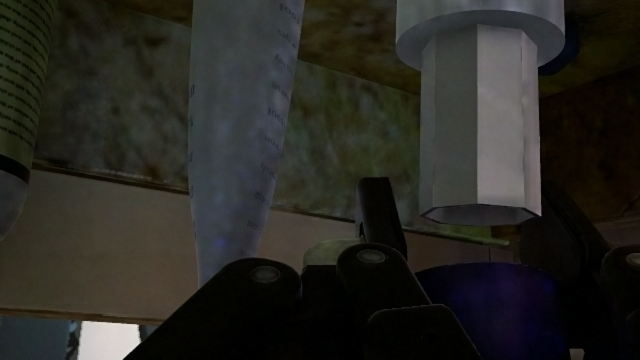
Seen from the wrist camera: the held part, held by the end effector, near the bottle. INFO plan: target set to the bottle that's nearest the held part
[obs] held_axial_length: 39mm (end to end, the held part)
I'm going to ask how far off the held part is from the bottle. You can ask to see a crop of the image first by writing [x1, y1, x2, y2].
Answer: [310, 60, 610, 360]
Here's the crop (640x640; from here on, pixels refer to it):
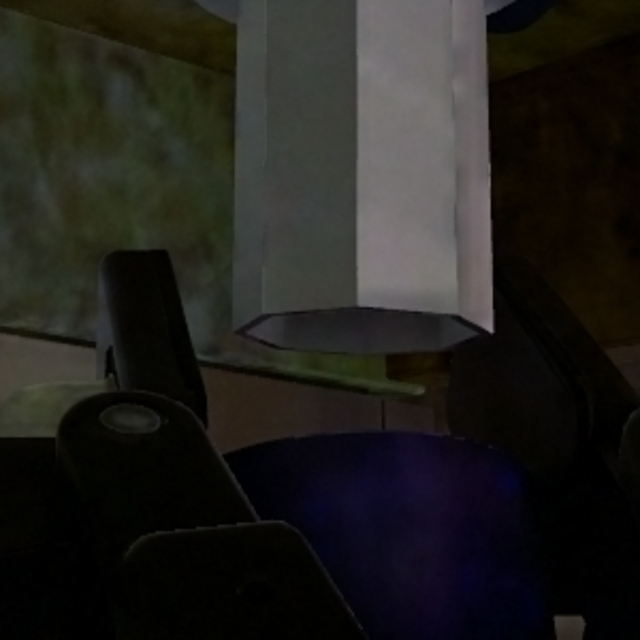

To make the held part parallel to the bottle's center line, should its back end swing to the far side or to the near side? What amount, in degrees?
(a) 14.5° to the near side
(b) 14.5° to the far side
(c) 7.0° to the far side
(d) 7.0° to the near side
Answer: b

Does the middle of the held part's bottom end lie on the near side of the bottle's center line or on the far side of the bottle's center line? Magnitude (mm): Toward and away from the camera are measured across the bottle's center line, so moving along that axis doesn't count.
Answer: 11 mm to the far side

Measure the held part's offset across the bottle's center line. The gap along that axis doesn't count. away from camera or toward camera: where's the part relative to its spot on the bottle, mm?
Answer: away from camera, 11 mm

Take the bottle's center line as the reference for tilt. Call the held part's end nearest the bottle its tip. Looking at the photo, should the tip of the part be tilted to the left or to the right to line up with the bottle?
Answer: To the right.

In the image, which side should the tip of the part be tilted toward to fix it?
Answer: Right

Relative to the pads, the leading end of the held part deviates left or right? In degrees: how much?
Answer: 0.6° right
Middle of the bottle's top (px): (361, 333)
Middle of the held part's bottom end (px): (347, 496)
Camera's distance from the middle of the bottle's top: 14.7 cm
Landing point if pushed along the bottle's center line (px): (347, 353)
